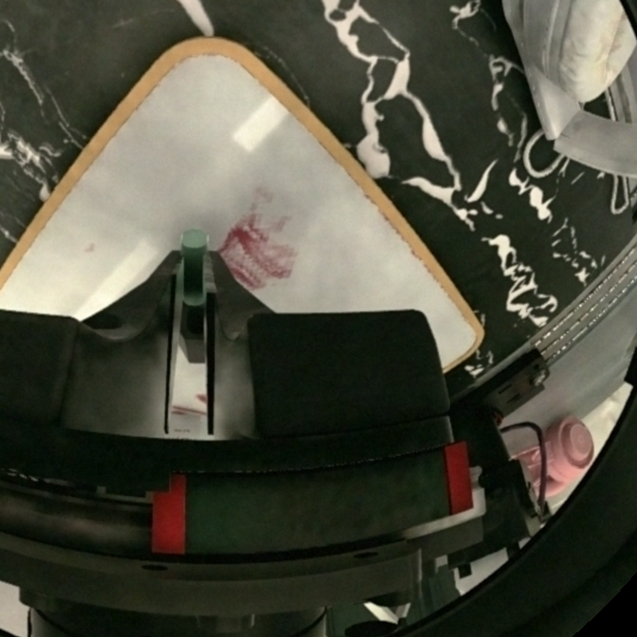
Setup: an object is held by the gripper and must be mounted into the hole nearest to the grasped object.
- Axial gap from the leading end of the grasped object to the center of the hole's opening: 21 mm
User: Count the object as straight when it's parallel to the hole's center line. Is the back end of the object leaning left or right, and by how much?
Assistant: Right, 5°
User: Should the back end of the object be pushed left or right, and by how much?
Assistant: Left, 5°
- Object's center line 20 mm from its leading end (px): (194, 258)
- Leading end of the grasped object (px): (194, 295)
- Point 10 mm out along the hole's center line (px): (197, 309)
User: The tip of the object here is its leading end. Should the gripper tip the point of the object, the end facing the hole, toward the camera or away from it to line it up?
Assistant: Away from it
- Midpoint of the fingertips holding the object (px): (194, 244)
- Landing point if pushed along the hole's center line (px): (197, 320)
